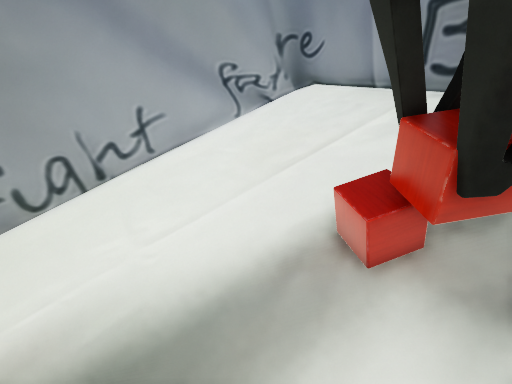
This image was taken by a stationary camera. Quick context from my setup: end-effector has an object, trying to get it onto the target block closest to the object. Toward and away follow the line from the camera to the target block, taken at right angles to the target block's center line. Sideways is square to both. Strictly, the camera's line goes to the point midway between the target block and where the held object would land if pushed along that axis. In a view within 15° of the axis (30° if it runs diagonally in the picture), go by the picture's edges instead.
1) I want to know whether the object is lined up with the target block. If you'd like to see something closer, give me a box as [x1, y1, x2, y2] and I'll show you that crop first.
[242, 80, 512, 350]
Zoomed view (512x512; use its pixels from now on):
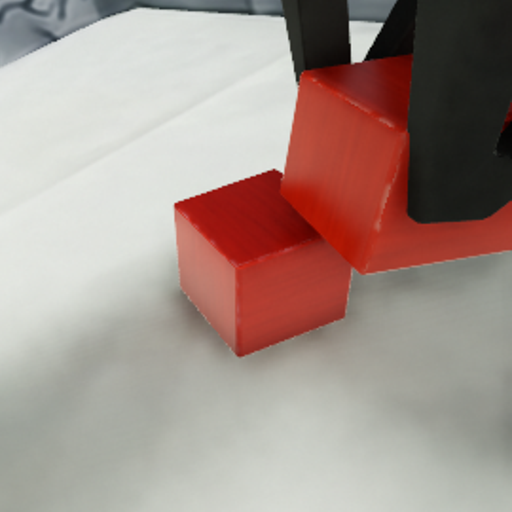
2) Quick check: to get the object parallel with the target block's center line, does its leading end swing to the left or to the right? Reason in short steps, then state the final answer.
Leading end at [384, 220]
10 mm back along its center line: [397, 180]
If it were straight, that would be at [391, 181]
The difference has a component of 5.4 px to the right
At about 5.82 px/mm, that's 5.4 / 5.82 = 0.9 mm
Its rear end leans asin(0.9 / 10) = 5° that way, so its leading end points to the left
Final answer: Right
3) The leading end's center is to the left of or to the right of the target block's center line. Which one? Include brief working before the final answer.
Leading end at [384, 220], target block at [258, 211]
Gap along the axis ≈ 3.3 mm
Pushed straight on, it lands at [382, 232]
Its miss has a component of 124.7 px to the right
Scale that way ≈ 4.83 px/mm
Offset = 124.7 / 4.83 = 25.8 mm
Final answer: Right
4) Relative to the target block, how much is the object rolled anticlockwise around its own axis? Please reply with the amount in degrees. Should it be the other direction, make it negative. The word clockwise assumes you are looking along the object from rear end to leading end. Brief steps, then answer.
Across its leading end, its midline runs from [314, 231] to [454, 208]
Matched to the target block, that would run from [321, 237] to [445, 203]
So it's rolled about 9° clockwise
Final answer: -9
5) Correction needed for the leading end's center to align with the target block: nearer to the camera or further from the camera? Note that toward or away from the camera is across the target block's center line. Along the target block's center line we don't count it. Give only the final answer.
Further
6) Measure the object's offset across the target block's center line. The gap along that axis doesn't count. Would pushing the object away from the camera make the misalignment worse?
No
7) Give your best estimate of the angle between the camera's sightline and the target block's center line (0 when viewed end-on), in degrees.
55°
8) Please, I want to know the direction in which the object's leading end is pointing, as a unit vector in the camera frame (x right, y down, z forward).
[0.12, 0.83, 0.55]
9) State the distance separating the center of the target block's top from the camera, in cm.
14.5 cm
